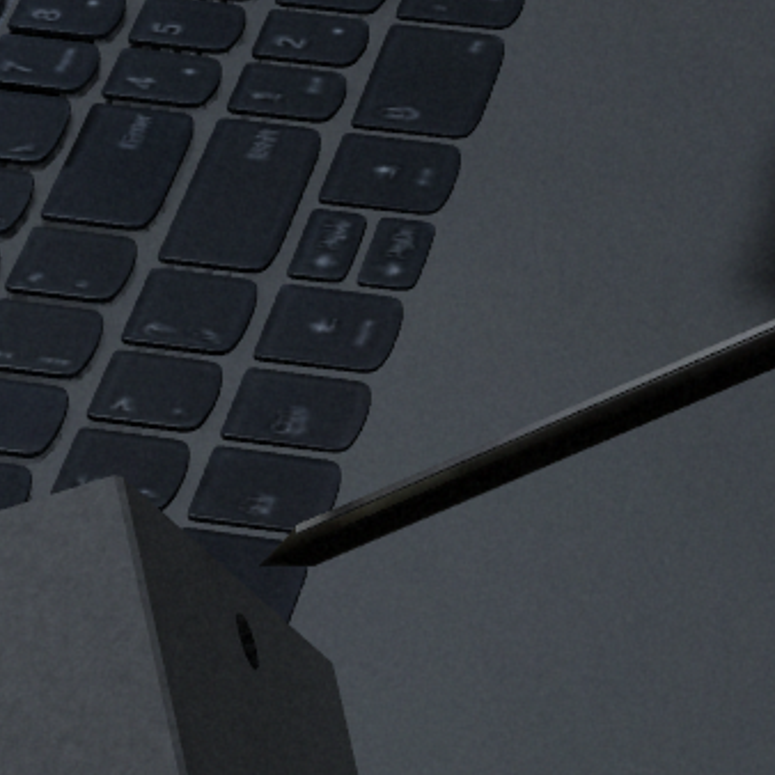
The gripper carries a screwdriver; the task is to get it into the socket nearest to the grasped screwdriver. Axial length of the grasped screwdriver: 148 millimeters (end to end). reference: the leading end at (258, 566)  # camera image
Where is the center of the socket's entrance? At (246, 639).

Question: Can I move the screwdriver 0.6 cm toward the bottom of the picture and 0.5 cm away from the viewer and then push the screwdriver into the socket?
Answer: Not yet. Tilt the screwdriver's rear end 6° toward the bottom of the picture, pivoting on its leading end. Then make that move, and guide it straight in.
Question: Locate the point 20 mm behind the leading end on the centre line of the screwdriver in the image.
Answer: (449, 484)
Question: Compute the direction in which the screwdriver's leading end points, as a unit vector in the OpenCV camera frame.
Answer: [-0.90, 0.38, 0.22]
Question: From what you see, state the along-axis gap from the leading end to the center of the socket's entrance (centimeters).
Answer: 0.4
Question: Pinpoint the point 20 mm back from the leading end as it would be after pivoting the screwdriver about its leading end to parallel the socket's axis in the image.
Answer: (456, 506)
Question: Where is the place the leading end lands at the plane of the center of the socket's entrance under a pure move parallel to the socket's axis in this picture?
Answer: (217, 578)
